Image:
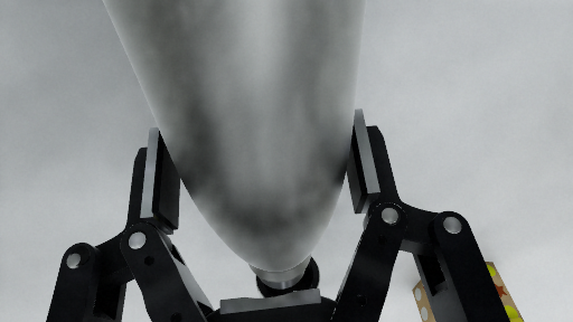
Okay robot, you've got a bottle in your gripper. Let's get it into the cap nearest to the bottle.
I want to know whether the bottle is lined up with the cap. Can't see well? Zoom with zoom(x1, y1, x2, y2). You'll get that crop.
zoom(180, 102, 400, 322)
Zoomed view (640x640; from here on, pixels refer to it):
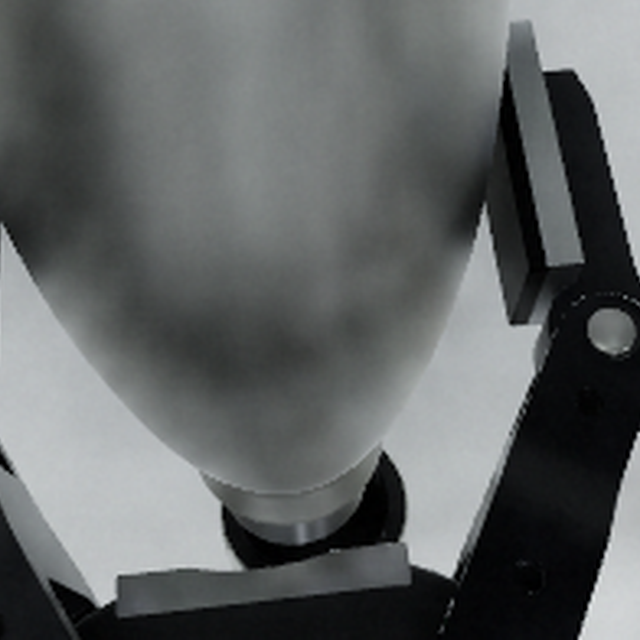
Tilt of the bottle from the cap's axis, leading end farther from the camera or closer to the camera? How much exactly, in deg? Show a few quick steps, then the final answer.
If it were straight, the bottle would be seen about 30° from end-on
It's seen about 25° from end-on
Its rear end leans 30 - 25 = 5° closer to the camera, so its leading end points farther from the camera
So: farther, 5°
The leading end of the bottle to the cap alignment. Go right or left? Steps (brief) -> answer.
Leading end at [293, 473], cap at [313, 500]
Gap along the axis ≈ 8.9 mm
Pushed straight in, it lands at [296, 493]
Its miss has a component of 16.5 px left
Scale that way ≈ 4.43 px/mm
Offset = 16.5 / 4.43 = 3.7 mm
So: right
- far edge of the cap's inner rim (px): [305, 434]
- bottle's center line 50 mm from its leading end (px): [276, 356]
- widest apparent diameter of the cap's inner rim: 150 px
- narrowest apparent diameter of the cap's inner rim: 136 px
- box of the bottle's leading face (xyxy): [221, 408, 365, 544]
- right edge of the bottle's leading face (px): [365, 464]
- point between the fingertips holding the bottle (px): [234, 40]
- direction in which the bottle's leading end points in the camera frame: [0.05, 0.65, 0.76]
